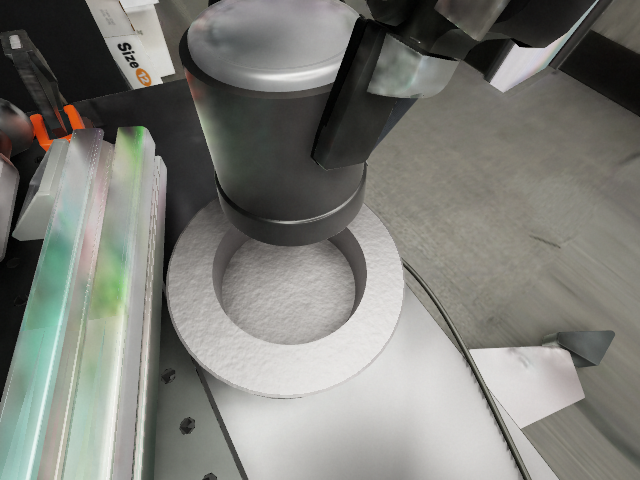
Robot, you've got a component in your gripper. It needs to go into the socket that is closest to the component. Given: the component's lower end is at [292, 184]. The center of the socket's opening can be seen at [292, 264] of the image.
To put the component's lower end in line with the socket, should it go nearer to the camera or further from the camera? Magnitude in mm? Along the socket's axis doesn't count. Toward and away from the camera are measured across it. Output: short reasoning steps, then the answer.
Leading end at [292, 184], socket at [292, 264]
Gap along the axis ≈ 18.2 mm
Pushed straight in, it lands at [291, 205]
Its miss has a component of 59.1 px further from the camera
Scale that way ≈ 1.58 px/mm
Offset = 59.1 / 1.58 = 37.4 mm
=> Nearer, 37.4 mm
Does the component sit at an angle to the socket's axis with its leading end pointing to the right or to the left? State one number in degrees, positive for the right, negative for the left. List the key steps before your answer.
Leading end at [292, 184]
50 mm back along its center line: [284, 93]
If it were straight, that would be at [298, 96]
The difference has a component of 13.5 px to the left
At about 2.72 px/mm, that's 13.5 / 2.72 = 5.0 mm
Its back end leans asin(5.0 / 50) = 6° that way, so its leading end points to the right
=> 6
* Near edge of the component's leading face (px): [287, 247]
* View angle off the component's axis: 42°
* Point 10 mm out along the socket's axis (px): [292, 256]
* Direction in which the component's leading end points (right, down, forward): [-0.02, 0.51, 0.86]
